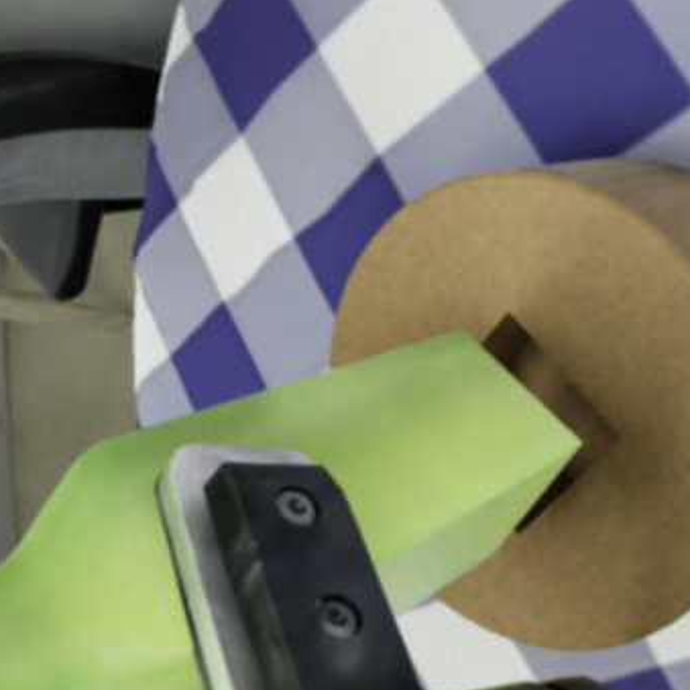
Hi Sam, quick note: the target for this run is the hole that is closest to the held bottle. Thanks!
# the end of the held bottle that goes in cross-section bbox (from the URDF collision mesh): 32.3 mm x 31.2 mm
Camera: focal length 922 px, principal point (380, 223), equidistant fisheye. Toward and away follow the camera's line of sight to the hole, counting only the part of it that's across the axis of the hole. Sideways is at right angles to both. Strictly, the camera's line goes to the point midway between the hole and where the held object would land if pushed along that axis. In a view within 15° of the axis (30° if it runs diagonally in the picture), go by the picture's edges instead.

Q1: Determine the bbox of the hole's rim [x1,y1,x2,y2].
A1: [420, 310, 621, 534]

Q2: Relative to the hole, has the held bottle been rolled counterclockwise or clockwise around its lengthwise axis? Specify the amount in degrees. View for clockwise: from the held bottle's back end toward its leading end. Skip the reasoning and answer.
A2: 6° counterclockwise

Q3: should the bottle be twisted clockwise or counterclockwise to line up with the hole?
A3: clockwise

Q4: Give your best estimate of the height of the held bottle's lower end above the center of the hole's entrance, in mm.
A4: 13

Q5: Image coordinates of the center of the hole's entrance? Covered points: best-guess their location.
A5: (514, 426)

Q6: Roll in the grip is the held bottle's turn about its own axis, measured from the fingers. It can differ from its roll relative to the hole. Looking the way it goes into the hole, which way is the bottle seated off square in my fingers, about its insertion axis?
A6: Counterclockwise

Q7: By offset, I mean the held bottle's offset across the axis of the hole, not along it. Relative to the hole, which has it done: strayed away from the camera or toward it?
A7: toward

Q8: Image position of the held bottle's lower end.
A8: (486, 440)

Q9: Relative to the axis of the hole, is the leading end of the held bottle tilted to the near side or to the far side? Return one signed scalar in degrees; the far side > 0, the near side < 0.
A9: 0

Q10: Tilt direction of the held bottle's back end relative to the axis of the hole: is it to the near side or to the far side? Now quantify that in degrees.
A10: 0°

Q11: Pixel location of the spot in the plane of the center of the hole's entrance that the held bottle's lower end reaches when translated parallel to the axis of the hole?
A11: (522, 421)

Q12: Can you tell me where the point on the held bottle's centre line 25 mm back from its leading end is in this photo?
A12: (404, 483)

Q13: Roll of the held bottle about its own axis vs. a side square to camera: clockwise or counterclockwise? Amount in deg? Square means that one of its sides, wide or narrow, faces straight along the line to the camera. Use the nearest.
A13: 21° counterclockwise

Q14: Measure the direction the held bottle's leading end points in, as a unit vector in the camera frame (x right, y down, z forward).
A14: [0.64, -0.11, 0.76]
